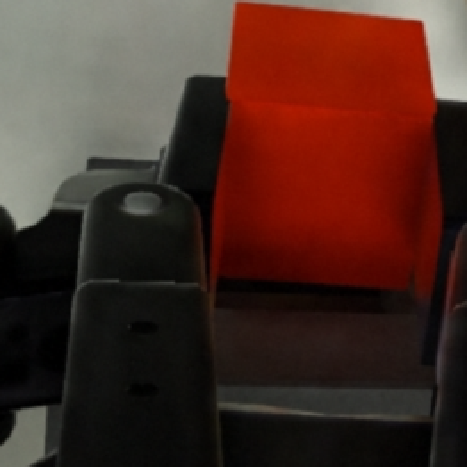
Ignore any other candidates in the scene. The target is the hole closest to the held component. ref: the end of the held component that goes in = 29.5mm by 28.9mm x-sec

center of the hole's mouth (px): [306, 272]
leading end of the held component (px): [309, 224]
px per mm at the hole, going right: 6.4
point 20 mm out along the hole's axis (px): [319, 150]
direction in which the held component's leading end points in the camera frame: [-0.18, 0.85, 0.49]
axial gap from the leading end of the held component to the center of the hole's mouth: 8.9 mm
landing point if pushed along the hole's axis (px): [304, 278]

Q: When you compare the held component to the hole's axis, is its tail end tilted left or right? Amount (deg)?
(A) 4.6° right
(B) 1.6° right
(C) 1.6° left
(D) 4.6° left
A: B

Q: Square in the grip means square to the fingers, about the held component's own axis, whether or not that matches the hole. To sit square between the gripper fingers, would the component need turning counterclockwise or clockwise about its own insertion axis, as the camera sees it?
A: Clockwise

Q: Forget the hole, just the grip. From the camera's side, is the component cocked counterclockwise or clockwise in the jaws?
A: counterclockwise

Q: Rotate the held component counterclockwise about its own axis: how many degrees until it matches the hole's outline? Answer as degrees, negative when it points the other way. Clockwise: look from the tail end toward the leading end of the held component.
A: 4.2

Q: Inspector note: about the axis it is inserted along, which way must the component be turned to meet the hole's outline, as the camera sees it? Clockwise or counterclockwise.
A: counterclockwise

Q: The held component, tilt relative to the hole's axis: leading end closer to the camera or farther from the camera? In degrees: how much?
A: 16.8° farther

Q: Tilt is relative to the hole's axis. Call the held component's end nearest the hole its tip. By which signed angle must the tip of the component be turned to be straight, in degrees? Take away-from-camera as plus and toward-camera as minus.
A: -16.8°

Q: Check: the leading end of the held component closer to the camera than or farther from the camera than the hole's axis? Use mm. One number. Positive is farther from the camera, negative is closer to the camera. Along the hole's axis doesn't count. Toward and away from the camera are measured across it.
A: -2.7

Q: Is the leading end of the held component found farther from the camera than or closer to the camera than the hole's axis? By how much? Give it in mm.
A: 2.7 mm closer
